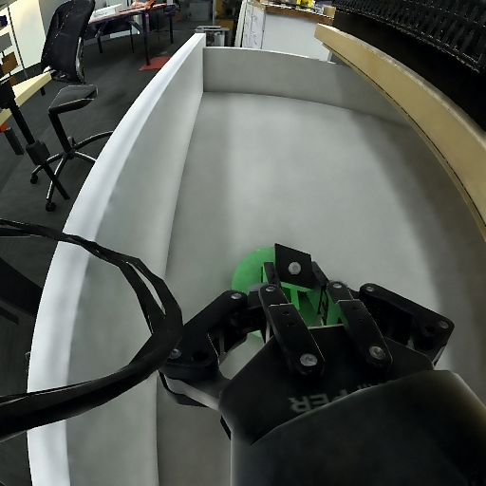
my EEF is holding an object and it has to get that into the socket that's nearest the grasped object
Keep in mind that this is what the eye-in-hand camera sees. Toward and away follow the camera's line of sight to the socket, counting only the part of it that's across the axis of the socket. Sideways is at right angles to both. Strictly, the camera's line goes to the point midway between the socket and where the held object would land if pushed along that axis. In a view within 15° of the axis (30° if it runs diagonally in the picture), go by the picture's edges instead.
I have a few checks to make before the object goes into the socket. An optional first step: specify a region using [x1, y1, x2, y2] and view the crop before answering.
[200, 220, 330, 350]
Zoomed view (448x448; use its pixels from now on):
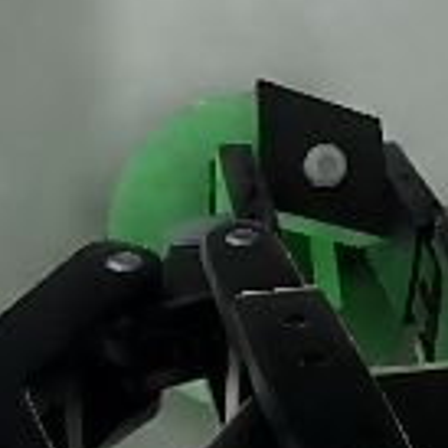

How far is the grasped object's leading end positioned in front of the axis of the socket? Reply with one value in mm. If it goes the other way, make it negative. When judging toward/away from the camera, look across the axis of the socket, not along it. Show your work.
Lower end at x=301, y=177, socket at x=274, y=233
Gap along the axis ≈ 4.9 mm
Pushed straight in, it lands at x=295, y=186
Its miss has a component of 51.0 px away from the viewer
Scale that way ≈ 4.08 px/mm
Offset = 51.0 / 4.08 = 12.5 mm
=> -12.5

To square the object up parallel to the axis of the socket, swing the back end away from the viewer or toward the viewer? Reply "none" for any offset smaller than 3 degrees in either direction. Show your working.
If it were straight, the object would be seen about 29° from end-on
It's seen about 14° from end-on
Its back end leans 29 - 14 = 15° toward the viewer, so its lower end points away from the viewer
=> away
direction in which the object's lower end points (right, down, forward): [0.00, 0.26, 0.97]
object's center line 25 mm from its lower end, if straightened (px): x=332, y=123
